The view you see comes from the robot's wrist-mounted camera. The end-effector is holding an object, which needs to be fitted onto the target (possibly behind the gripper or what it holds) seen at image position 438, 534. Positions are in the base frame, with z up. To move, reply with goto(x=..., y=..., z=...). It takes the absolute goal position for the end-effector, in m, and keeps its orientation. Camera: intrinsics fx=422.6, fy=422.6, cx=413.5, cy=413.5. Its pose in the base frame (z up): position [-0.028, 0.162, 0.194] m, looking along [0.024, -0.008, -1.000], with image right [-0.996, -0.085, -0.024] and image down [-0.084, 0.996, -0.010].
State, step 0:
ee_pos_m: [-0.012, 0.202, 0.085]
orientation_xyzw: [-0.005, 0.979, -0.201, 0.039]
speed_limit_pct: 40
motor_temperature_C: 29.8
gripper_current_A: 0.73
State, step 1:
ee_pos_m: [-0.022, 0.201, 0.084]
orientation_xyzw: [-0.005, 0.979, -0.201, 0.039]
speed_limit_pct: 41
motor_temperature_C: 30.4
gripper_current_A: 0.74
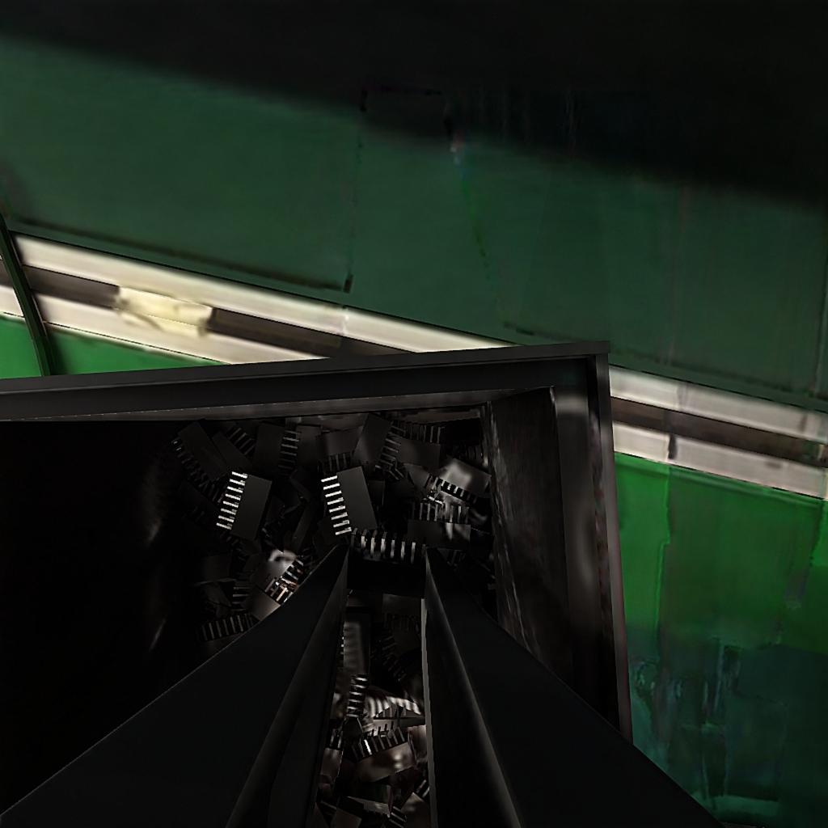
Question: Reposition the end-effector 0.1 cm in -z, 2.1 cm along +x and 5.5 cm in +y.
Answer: goto(x=-0.001, y=0.256, z=0.083)

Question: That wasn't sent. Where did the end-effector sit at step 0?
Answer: [-0.012, 0.202, 0.085]
